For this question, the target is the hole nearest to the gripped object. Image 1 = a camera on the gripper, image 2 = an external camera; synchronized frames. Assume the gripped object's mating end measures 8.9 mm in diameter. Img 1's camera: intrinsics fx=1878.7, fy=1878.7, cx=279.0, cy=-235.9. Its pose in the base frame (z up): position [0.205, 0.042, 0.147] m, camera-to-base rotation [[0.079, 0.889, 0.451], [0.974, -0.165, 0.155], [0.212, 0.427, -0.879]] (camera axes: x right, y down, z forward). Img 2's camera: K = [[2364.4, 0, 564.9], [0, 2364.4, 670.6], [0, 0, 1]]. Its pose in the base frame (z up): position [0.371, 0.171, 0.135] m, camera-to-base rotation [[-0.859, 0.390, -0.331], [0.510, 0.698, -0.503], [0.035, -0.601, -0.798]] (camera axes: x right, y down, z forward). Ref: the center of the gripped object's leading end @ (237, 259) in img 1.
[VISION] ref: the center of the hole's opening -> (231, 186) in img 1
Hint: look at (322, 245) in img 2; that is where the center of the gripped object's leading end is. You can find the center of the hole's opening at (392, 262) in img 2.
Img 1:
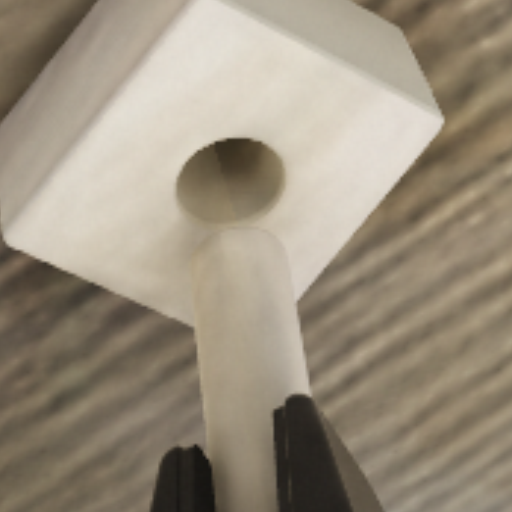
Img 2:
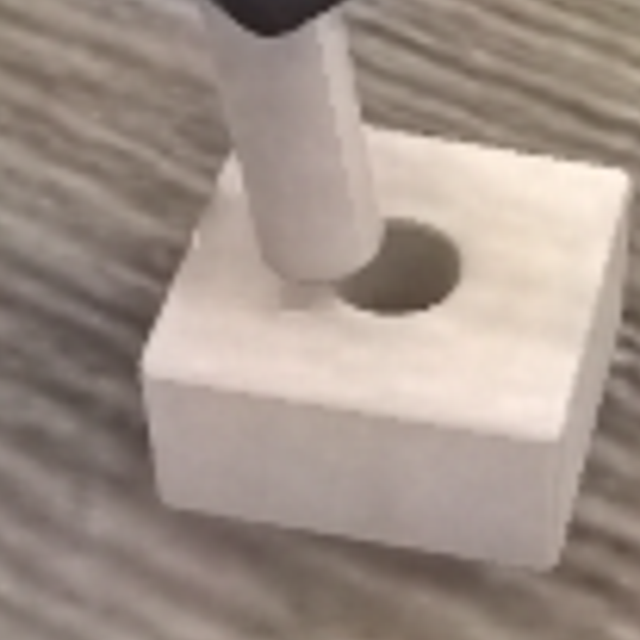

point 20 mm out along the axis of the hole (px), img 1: (278, 343)
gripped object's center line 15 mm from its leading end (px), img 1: (258, 394)
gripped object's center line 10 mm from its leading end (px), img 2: (297, 133)
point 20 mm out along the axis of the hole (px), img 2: (385, 37)
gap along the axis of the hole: 3 mm
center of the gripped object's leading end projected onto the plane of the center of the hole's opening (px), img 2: (324, 281)
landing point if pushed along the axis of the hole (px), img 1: (230, 233)
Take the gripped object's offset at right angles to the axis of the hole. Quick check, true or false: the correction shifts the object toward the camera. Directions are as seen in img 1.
True
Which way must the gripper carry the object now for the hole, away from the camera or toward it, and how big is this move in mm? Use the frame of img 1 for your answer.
Toward the camera, 5 mm.
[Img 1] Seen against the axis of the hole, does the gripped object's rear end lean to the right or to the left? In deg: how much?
5.7 deg left
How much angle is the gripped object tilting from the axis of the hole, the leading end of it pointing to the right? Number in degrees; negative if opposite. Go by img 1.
5.7
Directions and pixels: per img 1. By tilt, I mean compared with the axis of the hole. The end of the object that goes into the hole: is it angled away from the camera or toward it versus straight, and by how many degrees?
Toward the camera, 4.5°
